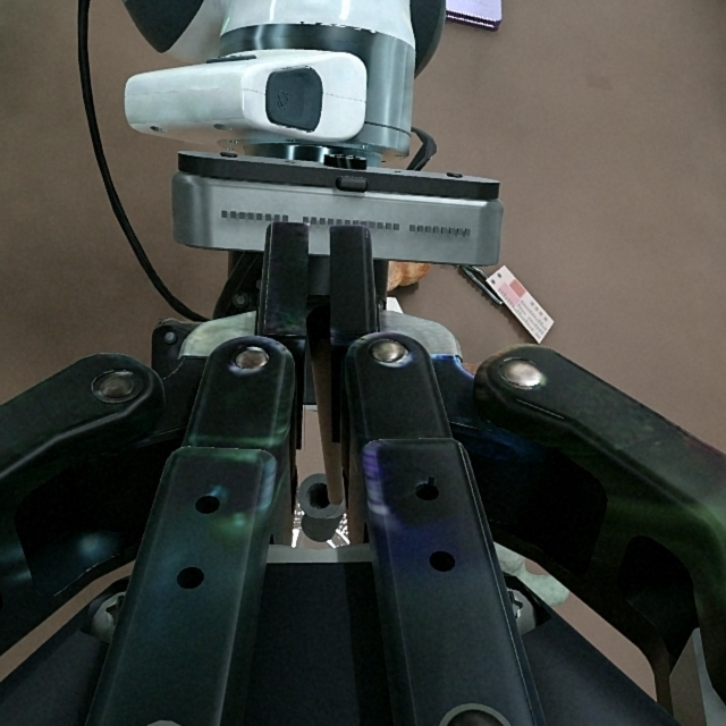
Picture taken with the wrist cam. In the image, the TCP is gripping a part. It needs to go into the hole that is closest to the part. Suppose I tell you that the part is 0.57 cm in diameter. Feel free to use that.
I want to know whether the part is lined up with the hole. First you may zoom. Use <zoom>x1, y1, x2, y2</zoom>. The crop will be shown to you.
<zoom>280, 460, 400, 580</zoom>
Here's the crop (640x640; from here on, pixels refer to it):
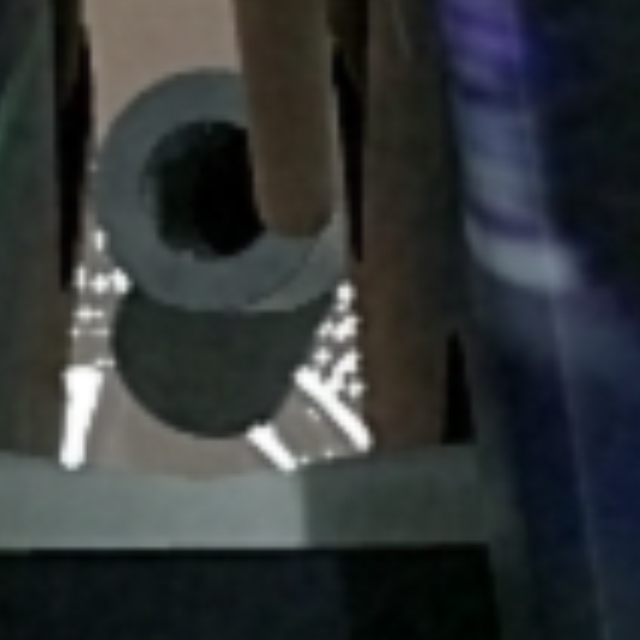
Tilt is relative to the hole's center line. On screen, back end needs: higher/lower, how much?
Lower, 7.4°
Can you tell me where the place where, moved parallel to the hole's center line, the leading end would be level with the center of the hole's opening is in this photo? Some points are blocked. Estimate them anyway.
(333, 208)
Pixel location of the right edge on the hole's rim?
(278, 189)
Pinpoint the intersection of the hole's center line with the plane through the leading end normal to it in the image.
(160, 178)
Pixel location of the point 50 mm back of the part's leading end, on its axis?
(288, 69)
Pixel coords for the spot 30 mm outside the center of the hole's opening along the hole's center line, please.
(160, 178)
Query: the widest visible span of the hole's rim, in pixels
143 px
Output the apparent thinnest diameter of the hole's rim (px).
137 px
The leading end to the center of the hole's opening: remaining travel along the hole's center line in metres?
Can't tell exactly when looking along the axis: about 0.0200 to 0.0550 m. A look from the side would help.
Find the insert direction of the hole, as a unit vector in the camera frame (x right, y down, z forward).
[0.06, 0.19, 0.98]
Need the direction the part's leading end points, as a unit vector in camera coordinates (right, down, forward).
[-0.02, 0.31, 0.95]
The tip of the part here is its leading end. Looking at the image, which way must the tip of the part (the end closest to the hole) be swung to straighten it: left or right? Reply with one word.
right
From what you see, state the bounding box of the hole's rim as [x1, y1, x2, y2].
[139, 118, 277, 260]
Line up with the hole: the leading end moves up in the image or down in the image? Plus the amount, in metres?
up, 0.0015 m
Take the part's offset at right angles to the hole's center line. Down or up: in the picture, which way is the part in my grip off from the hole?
down
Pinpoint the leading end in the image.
(297, 199)
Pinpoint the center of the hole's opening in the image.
(208, 189)
